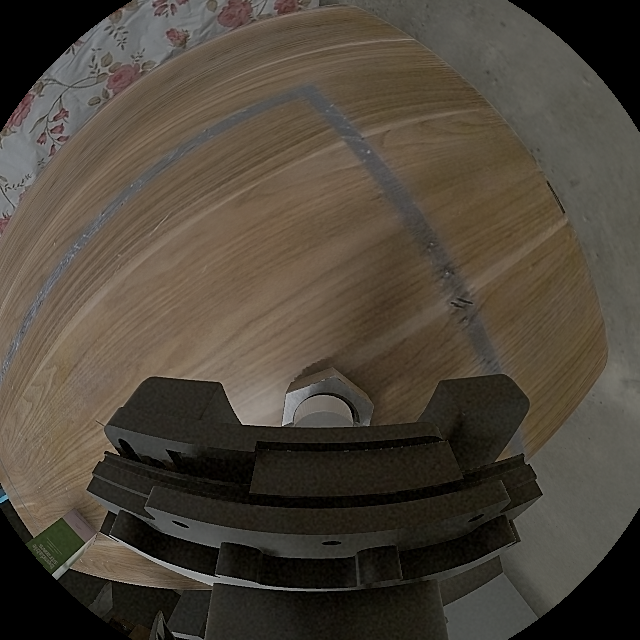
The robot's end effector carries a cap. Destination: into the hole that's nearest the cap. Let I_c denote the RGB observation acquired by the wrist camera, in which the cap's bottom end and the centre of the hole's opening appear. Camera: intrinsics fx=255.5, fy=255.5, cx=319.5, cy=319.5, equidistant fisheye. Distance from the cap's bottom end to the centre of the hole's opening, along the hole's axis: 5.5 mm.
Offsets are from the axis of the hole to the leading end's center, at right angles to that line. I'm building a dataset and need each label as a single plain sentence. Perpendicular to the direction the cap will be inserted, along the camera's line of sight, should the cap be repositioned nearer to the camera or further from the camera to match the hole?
It should be repositioned further from the camera.
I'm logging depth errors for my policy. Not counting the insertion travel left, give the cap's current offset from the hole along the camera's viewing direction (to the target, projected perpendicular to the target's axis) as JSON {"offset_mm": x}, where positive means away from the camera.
{"offset_mm": -5.8}
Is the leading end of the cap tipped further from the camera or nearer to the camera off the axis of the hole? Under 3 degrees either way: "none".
Nearer
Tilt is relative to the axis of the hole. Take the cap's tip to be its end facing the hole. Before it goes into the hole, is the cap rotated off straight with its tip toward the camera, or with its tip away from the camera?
It's rotated with its tip toward the camera.
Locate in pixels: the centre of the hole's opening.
[326, 424]
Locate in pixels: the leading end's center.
[323, 419]
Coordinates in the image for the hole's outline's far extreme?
[327, 450]
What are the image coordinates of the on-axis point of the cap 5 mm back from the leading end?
[323, 423]
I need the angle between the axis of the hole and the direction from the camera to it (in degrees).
23 degrees
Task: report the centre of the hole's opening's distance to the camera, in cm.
17.7 cm
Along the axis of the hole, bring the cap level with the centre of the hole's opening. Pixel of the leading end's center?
[323, 416]
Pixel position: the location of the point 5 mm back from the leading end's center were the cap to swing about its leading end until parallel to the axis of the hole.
[323, 422]
